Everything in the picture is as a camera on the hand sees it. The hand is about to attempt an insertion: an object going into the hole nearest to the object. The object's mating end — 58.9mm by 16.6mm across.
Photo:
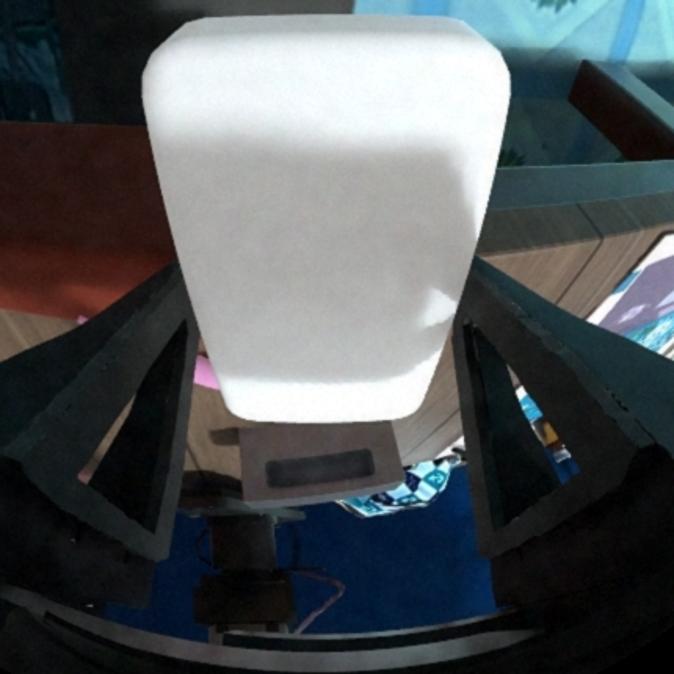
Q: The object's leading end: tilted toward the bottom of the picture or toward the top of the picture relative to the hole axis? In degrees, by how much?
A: down, 6°

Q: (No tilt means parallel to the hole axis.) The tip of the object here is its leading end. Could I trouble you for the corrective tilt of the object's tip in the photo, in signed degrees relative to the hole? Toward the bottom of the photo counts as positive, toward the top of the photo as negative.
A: -6°

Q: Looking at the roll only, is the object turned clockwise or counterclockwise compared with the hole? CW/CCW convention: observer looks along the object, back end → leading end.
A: clockwise

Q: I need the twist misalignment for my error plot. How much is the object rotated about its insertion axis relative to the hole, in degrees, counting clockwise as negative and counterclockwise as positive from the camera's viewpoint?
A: -8°

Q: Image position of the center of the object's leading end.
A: (323, 403)

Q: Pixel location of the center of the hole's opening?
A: (319, 469)

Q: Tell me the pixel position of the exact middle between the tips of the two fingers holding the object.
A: (326, 283)

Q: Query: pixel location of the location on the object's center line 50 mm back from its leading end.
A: (327, 314)

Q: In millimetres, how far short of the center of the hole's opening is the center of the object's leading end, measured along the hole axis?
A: Can't tell exactly from nearly end-on: roughly 105 to 132 mm. A side view would settle it.

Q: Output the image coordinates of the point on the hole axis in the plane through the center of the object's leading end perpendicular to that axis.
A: (323, 401)

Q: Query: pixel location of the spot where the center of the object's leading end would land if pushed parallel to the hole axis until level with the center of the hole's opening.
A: (320, 470)
